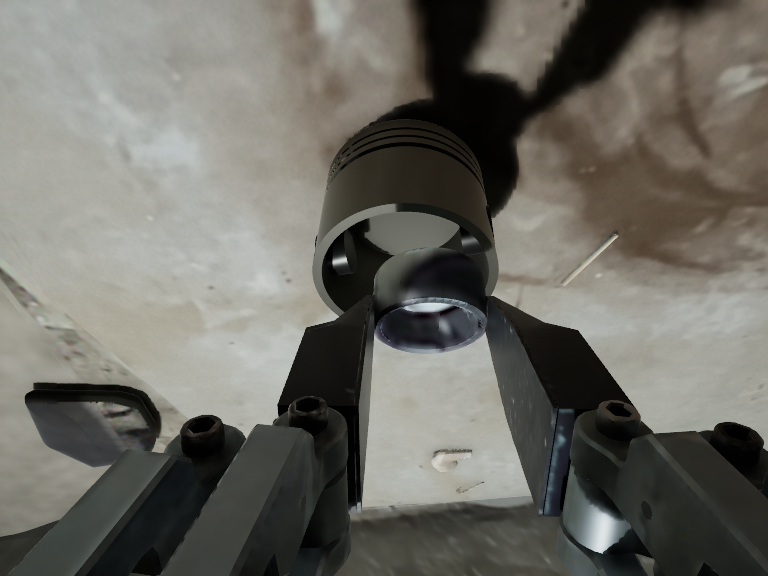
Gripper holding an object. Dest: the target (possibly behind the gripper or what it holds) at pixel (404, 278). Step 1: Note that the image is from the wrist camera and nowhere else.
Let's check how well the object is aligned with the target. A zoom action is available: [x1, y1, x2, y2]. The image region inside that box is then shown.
[200, 70, 610, 480]
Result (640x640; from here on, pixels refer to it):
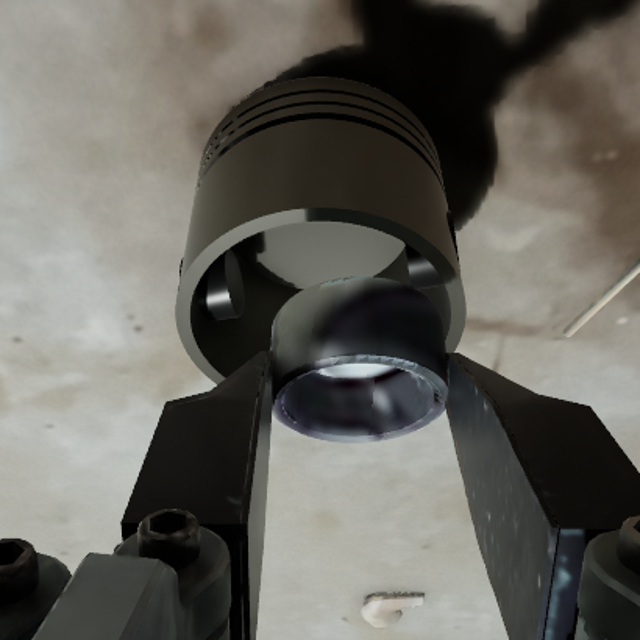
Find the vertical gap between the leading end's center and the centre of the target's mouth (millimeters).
21.3 mm
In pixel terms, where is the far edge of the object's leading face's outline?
[356, 370]
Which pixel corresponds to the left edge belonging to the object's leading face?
[271, 328]
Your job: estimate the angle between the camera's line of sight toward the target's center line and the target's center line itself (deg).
45°
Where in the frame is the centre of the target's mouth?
[319, 324]
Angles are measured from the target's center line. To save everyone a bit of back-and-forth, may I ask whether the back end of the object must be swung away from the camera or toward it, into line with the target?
Toward
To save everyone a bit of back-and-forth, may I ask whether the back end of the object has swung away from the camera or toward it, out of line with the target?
Away
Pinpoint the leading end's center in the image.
[356, 326]
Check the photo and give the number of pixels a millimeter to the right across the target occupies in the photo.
4.7
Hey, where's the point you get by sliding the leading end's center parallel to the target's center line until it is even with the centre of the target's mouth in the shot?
[352, 248]
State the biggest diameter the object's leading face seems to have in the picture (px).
171 px
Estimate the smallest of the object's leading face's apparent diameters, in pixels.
95 px
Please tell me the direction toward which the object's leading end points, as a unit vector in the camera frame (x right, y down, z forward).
[0.01, -0.84, 0.54]
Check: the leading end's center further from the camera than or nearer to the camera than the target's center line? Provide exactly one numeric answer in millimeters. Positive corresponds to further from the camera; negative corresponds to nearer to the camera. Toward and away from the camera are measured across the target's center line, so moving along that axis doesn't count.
-20.6
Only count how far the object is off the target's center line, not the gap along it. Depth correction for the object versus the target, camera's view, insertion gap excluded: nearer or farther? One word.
farther
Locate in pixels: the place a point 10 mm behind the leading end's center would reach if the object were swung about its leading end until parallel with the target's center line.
[359, 369]
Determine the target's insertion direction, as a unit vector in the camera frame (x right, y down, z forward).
[0.02, -0.72, 0.69]
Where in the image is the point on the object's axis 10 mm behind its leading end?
[358, 375]
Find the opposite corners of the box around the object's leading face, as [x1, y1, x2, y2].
[271, 274, 443, 370]
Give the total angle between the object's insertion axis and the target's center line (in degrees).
11°
